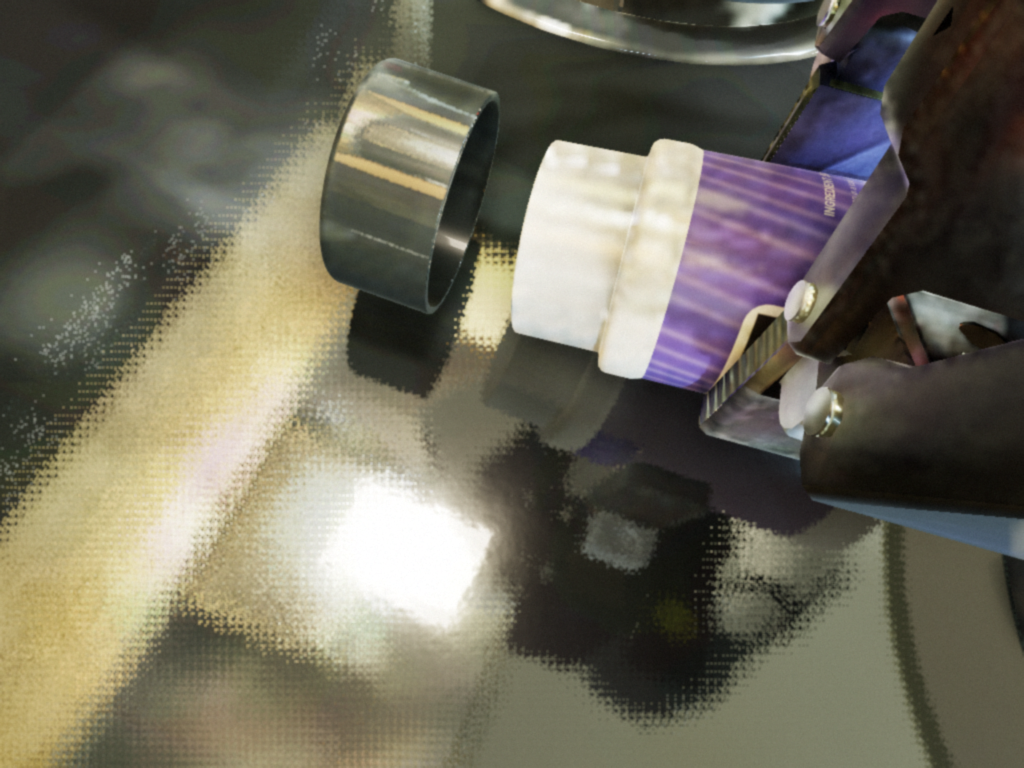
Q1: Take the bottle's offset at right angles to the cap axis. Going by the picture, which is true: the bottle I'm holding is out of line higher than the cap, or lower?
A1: lower
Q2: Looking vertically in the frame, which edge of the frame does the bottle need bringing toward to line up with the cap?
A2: The top edge
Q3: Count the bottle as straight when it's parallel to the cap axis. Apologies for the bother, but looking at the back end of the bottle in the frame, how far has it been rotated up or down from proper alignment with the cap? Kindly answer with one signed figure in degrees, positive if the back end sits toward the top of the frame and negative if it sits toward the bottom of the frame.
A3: +7°
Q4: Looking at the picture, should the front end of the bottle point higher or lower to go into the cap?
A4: higher
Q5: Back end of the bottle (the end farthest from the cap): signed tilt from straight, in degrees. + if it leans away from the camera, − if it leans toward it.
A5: -7°
